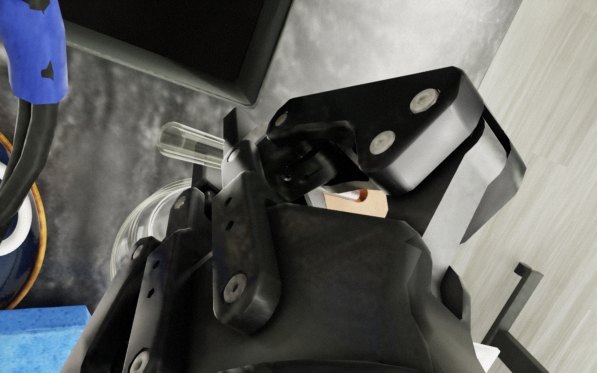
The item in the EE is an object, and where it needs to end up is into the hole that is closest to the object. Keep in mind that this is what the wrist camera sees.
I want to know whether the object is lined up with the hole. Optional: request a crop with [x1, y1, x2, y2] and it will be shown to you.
[310, 140, 410, 240]
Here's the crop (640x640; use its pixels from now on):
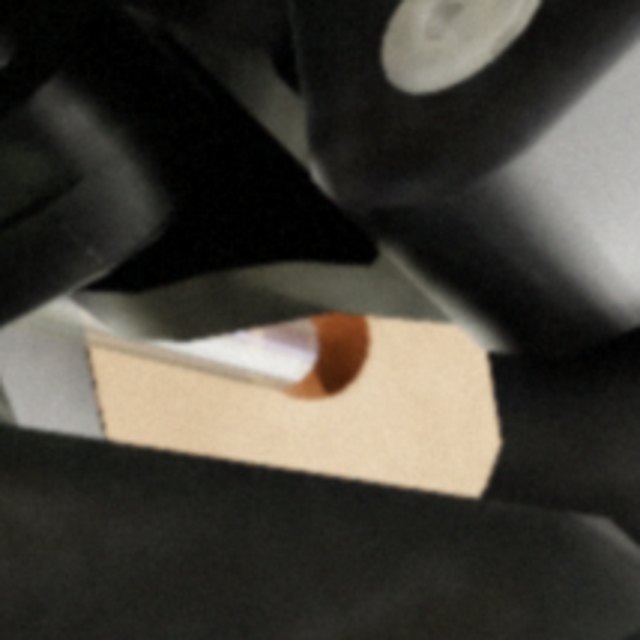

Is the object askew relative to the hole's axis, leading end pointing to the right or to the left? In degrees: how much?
0°
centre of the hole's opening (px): (310, 340)

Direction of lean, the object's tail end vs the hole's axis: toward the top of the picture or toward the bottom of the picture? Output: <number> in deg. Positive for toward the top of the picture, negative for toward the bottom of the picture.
0
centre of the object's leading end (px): (275, 344)
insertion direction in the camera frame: [0.37, 0.09, 0.93]
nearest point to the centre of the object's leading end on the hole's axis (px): (306, 339)
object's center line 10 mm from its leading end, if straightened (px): (253, 338)
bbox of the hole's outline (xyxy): [251, 280, 369, 400]
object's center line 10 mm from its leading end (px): (253, 338)

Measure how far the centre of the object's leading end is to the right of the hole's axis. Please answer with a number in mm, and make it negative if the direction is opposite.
-4
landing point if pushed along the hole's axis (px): (279, 345)
